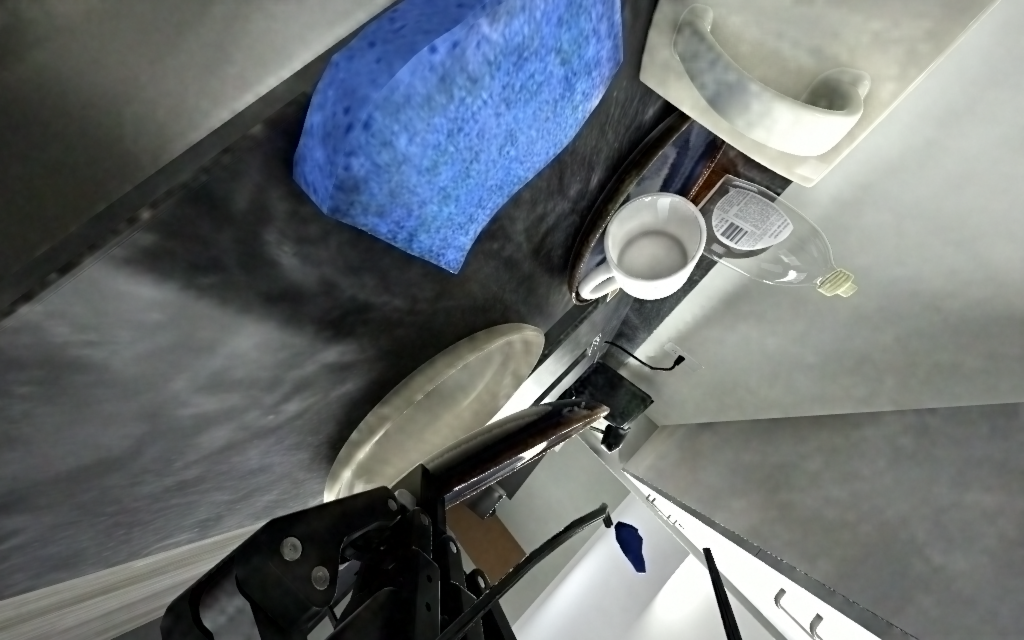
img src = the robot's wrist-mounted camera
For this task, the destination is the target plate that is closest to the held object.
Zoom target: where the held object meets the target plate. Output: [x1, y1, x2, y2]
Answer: [280, 190, 670, 580]
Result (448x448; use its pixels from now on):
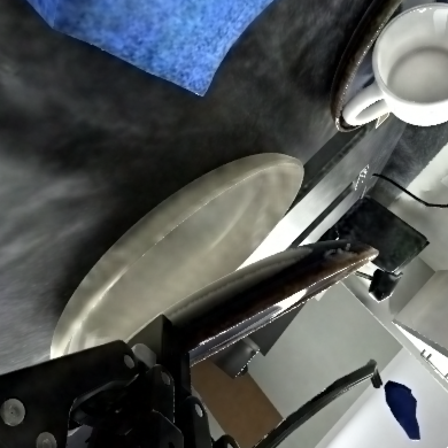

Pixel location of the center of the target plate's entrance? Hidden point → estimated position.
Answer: x=204, y=267

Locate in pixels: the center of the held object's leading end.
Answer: x=230, y=295

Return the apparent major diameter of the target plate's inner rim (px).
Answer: 314

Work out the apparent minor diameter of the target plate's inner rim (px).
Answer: 73

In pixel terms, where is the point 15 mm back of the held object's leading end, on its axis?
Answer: x=238, y=315

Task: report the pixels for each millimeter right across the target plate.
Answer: 1.3

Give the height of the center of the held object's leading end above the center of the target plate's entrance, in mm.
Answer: 30

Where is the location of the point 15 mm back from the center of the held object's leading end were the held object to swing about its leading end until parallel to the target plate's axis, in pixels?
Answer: x=243, y=311

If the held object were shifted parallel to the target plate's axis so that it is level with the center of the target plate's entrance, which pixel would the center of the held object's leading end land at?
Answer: x=205, y=265

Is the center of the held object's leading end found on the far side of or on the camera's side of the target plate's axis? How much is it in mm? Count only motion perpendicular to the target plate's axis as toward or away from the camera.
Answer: Can't tell exactly from this view: probably between 6 mm to the camera's side and 11 mm to the far side. A closer look or another angle would help.

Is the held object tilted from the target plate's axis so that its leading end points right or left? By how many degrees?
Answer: 16 degrees right

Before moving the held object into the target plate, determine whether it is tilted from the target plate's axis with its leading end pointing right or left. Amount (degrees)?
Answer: 16 degrees right
